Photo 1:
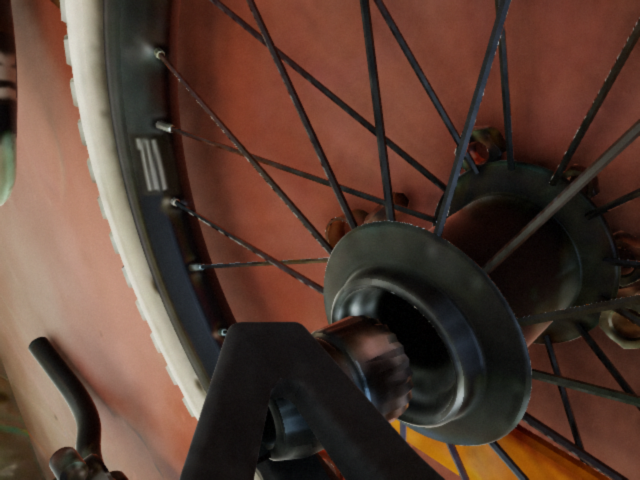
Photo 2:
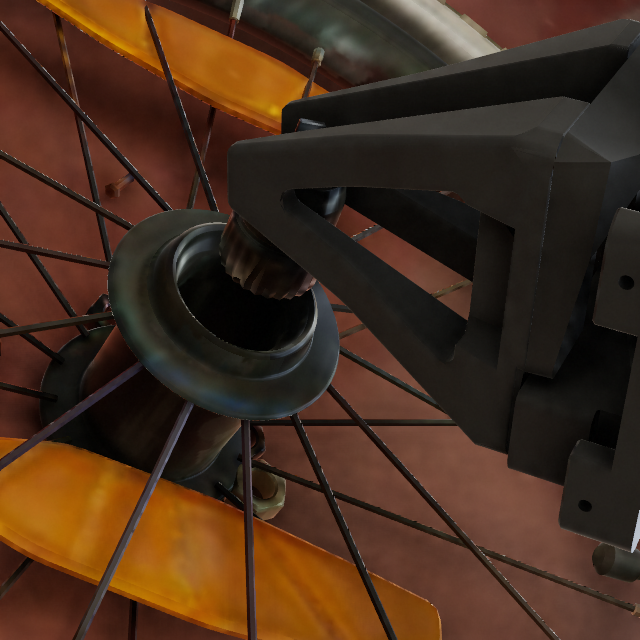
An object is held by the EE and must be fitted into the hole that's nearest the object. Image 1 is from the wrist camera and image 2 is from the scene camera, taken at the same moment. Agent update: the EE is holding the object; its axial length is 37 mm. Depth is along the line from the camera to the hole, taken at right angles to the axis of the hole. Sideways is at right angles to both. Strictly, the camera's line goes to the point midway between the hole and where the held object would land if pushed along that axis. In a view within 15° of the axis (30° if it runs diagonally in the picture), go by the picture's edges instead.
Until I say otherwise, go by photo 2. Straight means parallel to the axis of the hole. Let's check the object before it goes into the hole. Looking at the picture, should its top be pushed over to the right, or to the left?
Right

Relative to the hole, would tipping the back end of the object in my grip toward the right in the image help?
Yes

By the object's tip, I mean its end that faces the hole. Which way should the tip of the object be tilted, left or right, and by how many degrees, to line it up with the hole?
Left, 11.1 degrees

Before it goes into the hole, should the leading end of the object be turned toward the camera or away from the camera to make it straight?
away

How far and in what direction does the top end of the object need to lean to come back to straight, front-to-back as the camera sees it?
3.6° toward the camera

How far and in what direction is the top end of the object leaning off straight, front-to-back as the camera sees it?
3.6° away from the camera

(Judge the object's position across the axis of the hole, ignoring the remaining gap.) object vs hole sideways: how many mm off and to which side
1 mm, right

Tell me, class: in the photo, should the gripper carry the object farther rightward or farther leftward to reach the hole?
It should carry it farther leftward.

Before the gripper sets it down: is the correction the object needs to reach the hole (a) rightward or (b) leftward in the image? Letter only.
b

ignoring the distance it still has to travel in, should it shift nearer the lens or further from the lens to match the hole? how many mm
nearer the lens, 3 mm

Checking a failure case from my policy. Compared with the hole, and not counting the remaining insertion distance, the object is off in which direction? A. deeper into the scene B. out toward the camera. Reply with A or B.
A

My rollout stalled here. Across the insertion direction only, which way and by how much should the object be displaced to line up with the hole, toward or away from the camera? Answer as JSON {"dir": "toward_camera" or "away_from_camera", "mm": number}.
{"dir": "toward_camera", "mm": 3}
